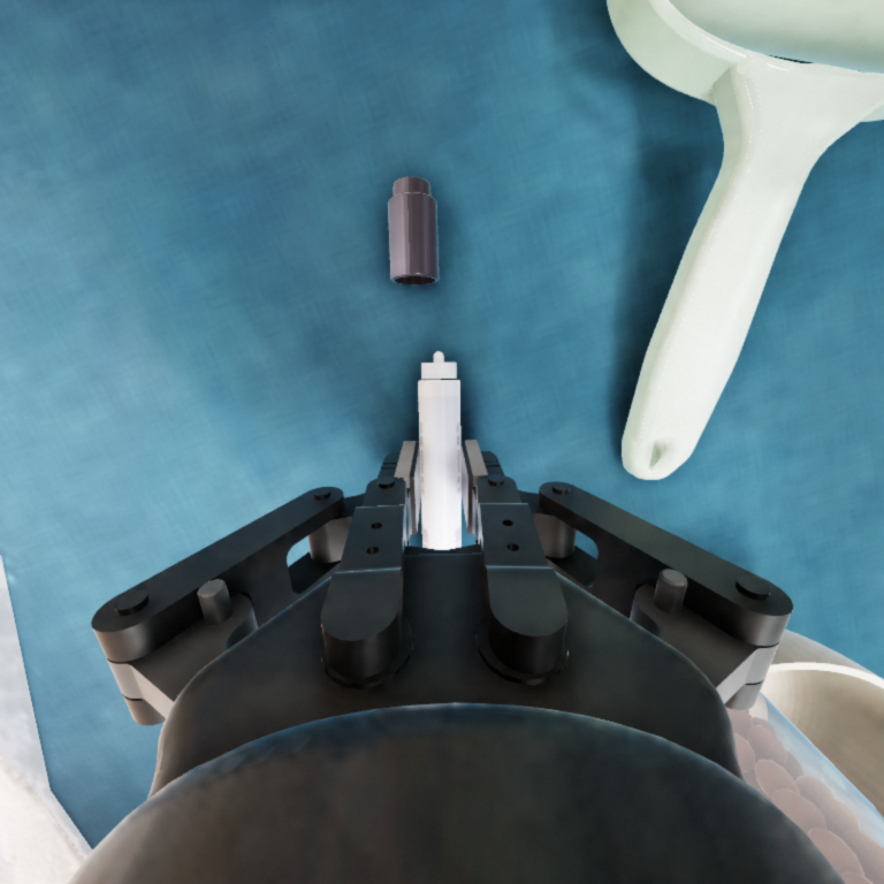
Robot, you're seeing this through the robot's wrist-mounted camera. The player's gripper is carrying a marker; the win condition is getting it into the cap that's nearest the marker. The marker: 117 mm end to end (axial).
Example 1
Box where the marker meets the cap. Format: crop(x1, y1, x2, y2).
crop(320, 230, 550, 460)
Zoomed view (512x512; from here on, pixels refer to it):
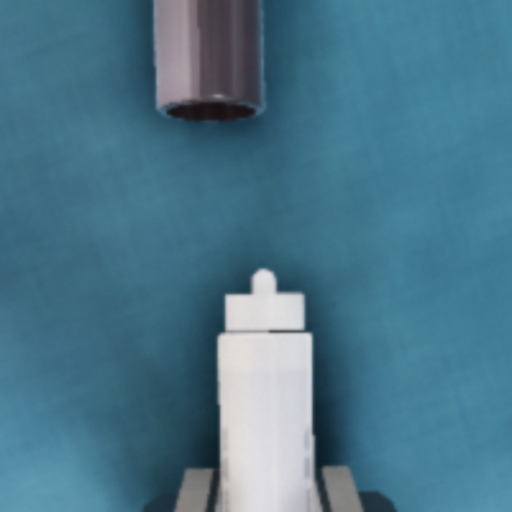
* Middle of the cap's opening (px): x=211, y=112
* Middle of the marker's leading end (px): x=263, y=269
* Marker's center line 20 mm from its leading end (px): x=265, y=383
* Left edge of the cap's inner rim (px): x=165, y=112
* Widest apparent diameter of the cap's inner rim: 91 px
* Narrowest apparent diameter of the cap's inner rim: 19 px
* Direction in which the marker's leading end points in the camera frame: [-0.02, -0.98, -0.17]
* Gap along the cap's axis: 26 mm
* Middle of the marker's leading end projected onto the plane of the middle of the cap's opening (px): x=260, y=113
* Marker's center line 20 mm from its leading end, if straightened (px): x=265, y=382
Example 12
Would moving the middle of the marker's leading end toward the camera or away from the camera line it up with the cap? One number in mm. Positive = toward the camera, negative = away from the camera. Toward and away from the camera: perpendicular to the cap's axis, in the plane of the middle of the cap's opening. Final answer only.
2
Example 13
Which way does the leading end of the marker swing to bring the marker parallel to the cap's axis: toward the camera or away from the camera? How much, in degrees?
2 degrees toward
